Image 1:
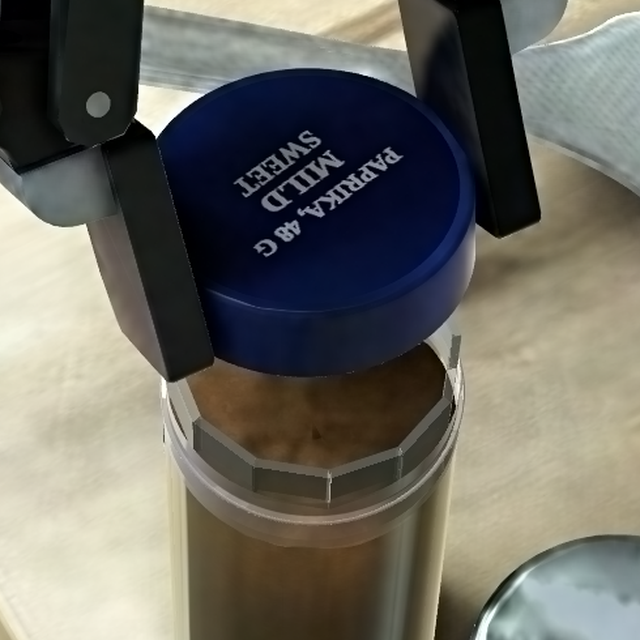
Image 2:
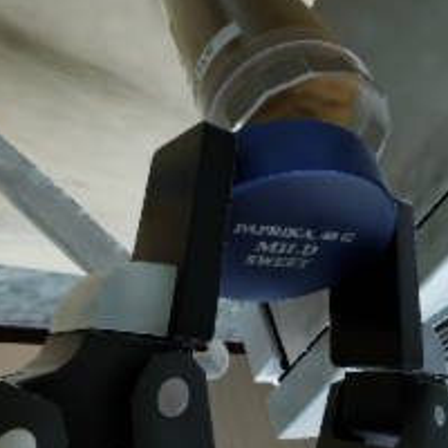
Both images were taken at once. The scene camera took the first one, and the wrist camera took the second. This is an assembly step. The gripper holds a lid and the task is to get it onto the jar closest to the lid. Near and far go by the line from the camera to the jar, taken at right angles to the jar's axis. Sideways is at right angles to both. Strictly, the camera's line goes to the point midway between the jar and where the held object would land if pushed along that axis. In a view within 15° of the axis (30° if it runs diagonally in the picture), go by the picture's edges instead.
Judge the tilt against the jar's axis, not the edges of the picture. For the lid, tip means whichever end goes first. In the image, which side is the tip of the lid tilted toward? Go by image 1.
Right

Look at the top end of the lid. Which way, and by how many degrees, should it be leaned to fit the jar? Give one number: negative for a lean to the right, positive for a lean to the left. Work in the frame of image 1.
-2°

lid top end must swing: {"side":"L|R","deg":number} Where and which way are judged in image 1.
{"side":"R","deg":2}

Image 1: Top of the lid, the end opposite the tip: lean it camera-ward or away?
Camera-ward

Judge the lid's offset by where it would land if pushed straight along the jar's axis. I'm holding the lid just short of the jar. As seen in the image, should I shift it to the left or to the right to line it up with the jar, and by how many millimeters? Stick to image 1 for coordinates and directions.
To the right, 1.8 mm

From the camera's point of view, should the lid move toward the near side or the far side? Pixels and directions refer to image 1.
Toward the near side.
